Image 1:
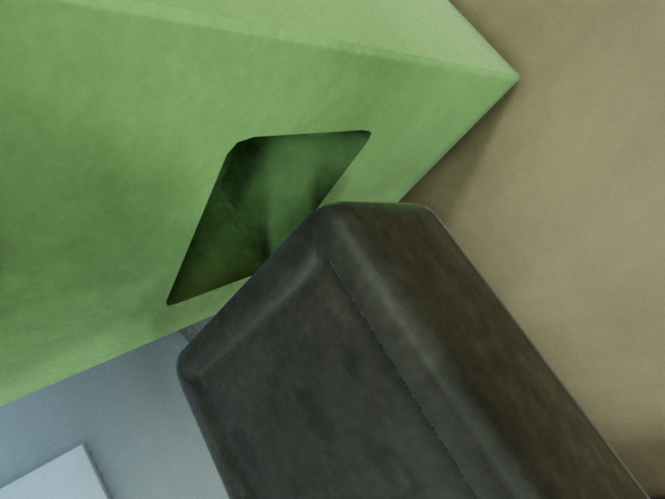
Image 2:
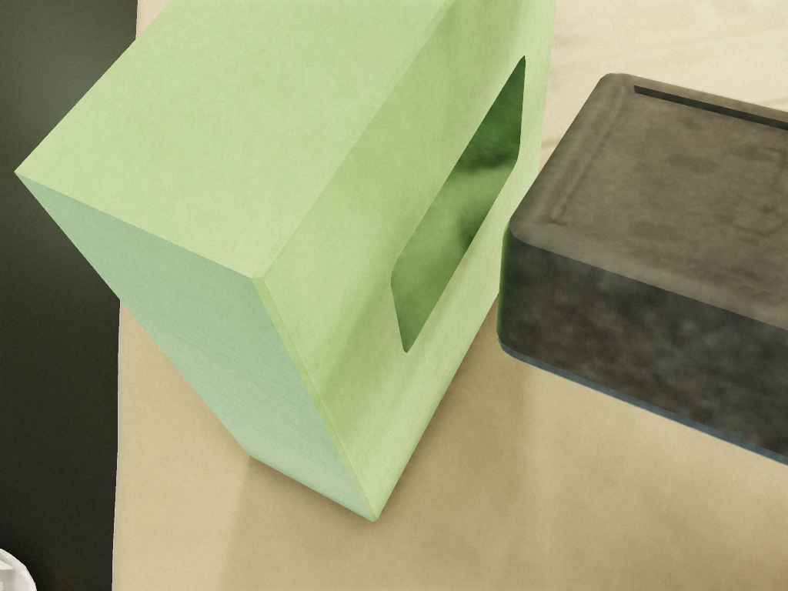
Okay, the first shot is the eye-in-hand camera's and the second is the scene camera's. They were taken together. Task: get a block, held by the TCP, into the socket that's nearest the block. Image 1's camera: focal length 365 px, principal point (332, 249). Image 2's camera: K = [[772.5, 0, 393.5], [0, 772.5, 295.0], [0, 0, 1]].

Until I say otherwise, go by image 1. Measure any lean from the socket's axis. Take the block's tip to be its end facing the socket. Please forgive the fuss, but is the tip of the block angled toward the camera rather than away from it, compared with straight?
No

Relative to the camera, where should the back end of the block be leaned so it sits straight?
Away from the camera

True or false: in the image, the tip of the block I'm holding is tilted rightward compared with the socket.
True

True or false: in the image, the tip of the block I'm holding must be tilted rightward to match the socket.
False

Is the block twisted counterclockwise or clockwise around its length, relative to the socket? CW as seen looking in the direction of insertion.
Clockwise

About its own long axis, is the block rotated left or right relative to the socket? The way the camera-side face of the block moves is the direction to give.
Right

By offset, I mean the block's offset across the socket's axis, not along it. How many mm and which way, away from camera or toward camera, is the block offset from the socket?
5.7 mm toward the camera.

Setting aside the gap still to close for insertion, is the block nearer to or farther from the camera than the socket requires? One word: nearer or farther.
nearer

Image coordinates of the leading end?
(290, 278)

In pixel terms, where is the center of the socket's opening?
(259, 227)

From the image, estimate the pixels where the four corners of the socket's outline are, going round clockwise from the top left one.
(233, 137), (376, 129), (271, 268), (163, 308)

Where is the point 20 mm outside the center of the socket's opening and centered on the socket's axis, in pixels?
(310, 307)

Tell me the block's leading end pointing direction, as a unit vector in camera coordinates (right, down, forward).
[-0.51, -0.81, 0.28]

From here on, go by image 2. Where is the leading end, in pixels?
(546, 203)

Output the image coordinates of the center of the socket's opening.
(464, 206)

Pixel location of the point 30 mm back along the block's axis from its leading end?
(717, 255)

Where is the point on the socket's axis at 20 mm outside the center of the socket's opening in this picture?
(565, 244)

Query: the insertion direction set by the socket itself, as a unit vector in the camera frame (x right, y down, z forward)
[-0.88, -0.37, 0.31]

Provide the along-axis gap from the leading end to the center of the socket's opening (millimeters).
14.2 mm

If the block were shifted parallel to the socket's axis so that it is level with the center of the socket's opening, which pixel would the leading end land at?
(474, 177)

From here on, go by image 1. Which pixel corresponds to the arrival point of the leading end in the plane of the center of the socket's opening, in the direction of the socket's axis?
(253, 218)

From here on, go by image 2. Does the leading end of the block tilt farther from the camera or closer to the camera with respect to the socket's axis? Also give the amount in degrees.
Farther, 2.4°

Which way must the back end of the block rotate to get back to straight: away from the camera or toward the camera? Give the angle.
Away from the camera, 2.4°
